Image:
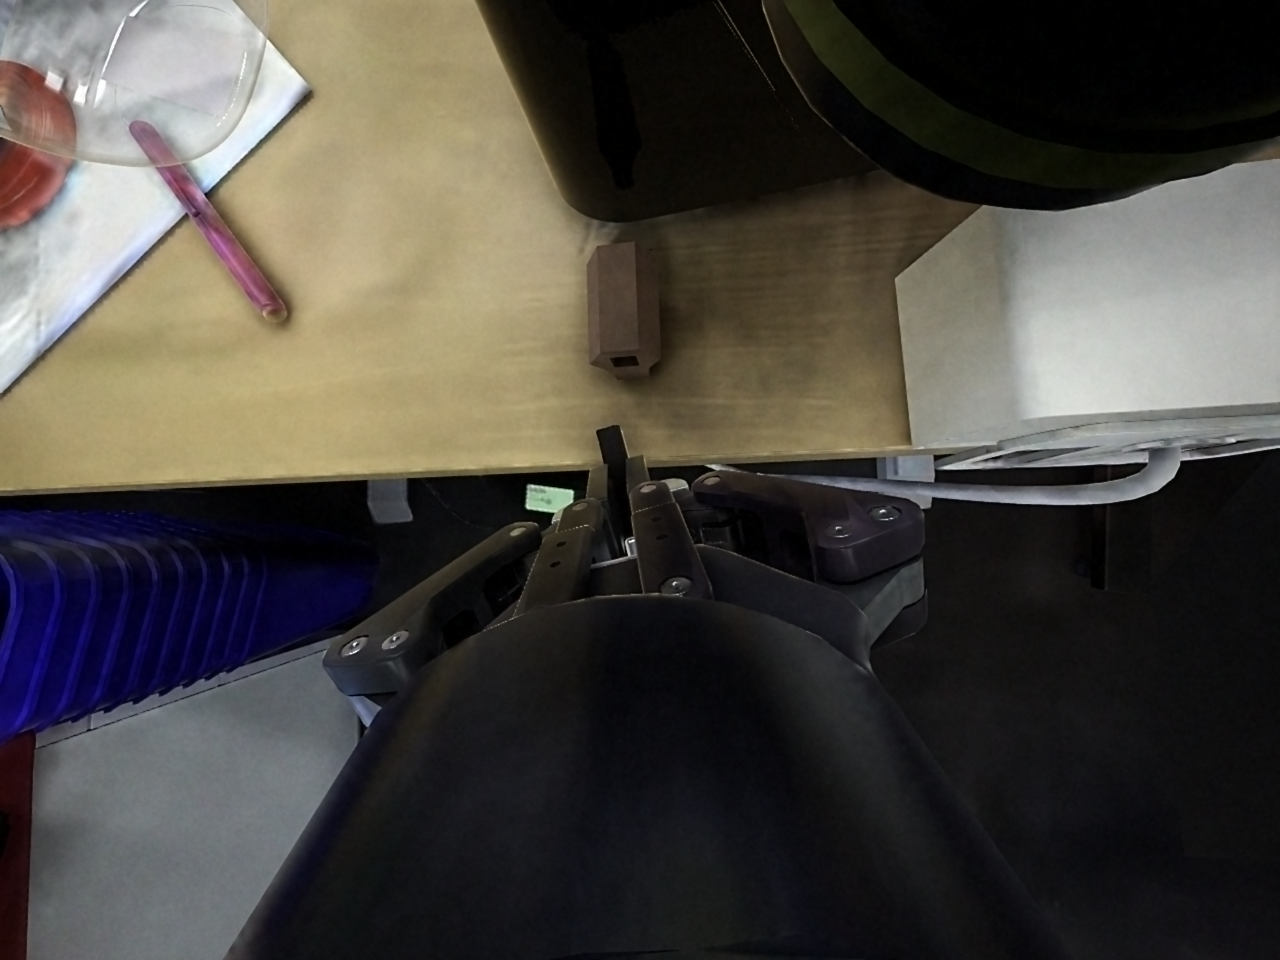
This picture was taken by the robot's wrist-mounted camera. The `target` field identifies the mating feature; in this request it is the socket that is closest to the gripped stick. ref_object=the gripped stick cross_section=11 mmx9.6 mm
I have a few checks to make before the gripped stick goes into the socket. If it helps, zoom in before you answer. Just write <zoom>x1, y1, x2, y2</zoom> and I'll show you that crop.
<zoom>530, 330, 760, 560</zoom>
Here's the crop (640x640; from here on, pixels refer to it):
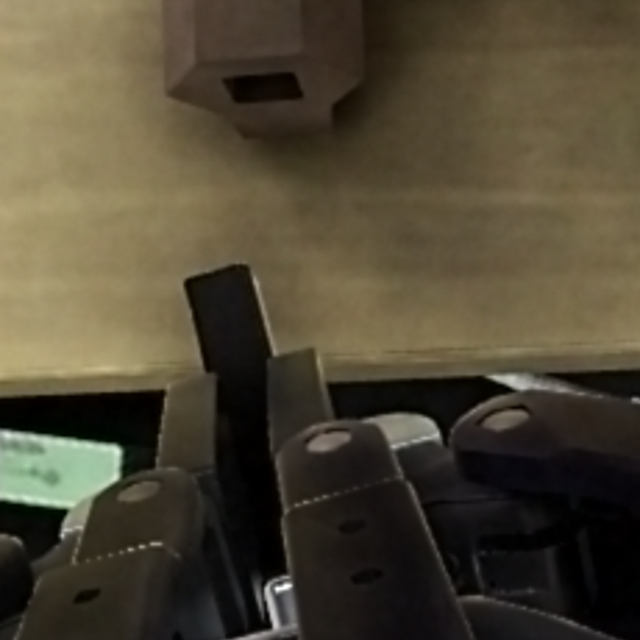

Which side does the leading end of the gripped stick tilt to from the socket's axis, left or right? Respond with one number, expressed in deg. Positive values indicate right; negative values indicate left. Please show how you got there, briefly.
Leading end at [219, 277]
30 mm back along its center line: [272, 481]
If it were straight, that would be at [226, 489]
The difference has a component of 46.6 px right
At about 7.2 px/mm, that's 46.6 / 7.2 = 6.5 mm
Its back end leans asin(6.5 / 30) = 13° that way, so its leading end points left
Final answer: -13

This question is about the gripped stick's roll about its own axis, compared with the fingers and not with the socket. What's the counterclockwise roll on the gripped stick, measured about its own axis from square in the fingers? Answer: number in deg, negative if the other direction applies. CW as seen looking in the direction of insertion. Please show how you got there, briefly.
Across its leading end, its midline runs from [187, 286] to [252, 268]
Square in the fingers, that would run from [187, 286] to [252, 268]
So it's rolled about 0°
Final answer: 0

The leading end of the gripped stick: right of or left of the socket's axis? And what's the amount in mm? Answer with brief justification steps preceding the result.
Leading end at [219, 277], socket at [263, 88]
Gap along the axis ≈ 29.6 mm
Pushed straight in, it lands at [213, 75]
Its miss has a component of 49.7 px left
Scale that way ≈ 6.85 px/mm
Offset = 49.7 / 6.85 = 7.3 mm
Final answer: 7.3 mm left

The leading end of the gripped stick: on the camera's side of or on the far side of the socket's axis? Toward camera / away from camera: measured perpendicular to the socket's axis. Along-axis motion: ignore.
camera's side

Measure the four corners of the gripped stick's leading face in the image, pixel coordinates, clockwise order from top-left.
[180, 277], [247, 258], [257, 278], [193, 296]

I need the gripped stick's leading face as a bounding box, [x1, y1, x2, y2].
[180, 258, 257, 296]

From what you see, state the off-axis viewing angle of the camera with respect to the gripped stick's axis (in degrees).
74
